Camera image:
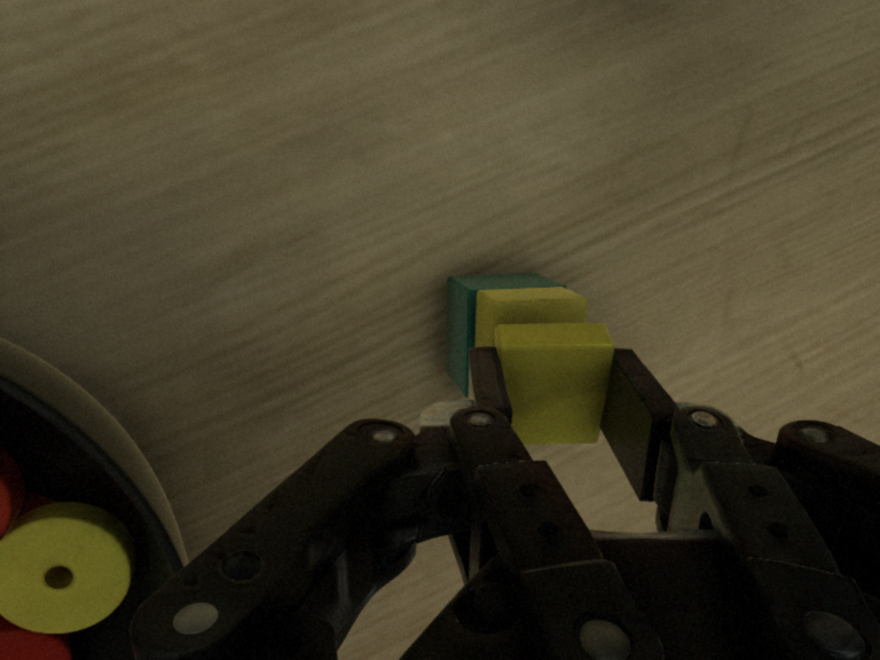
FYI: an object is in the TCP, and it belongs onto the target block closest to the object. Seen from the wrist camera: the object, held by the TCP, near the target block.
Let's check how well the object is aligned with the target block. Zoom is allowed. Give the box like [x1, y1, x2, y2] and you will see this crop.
[450, 260, 660, 470]
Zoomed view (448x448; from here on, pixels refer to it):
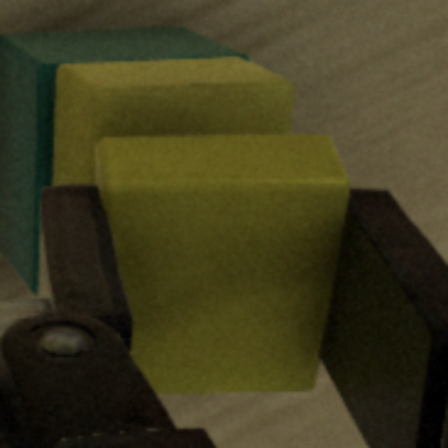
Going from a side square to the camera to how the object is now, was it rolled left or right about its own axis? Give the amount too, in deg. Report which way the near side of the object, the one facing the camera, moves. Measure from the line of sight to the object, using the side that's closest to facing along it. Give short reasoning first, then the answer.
Across its leading end, its midline runs from [90, 242] to [313, 238]
Square to the camera, that would run from [93, 268] to [313, 212]
So it's rolled about 17° right
Final answer: Right, 17 degrees
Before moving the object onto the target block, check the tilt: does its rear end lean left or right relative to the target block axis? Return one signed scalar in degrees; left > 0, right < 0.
13
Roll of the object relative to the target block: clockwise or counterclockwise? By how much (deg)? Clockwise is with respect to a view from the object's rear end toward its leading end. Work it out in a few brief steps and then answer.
Across its leading end, its midline runs from [90, 242] to [313, 238]
Matched to the target block, that would run from [90, 236] to [312, 244]
So it's rolled about 4° counterclockwise
Final answer: Counterclockwise, 4 degrees
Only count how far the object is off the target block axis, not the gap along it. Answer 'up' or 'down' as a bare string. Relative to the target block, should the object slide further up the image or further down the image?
up
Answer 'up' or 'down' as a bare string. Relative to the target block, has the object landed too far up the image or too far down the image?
down
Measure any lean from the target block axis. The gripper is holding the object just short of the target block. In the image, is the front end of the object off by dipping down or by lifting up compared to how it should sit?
up
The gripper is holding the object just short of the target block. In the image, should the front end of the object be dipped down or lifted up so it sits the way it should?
down
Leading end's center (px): [202, 240]
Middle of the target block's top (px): [191, 205]
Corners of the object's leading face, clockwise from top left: [95, 133], [331, 129], [297, 337], [84, 341]
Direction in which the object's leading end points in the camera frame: [-0.03, -0.55, 0.84]
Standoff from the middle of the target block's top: 9.0 mm
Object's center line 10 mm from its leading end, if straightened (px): [236, 267]
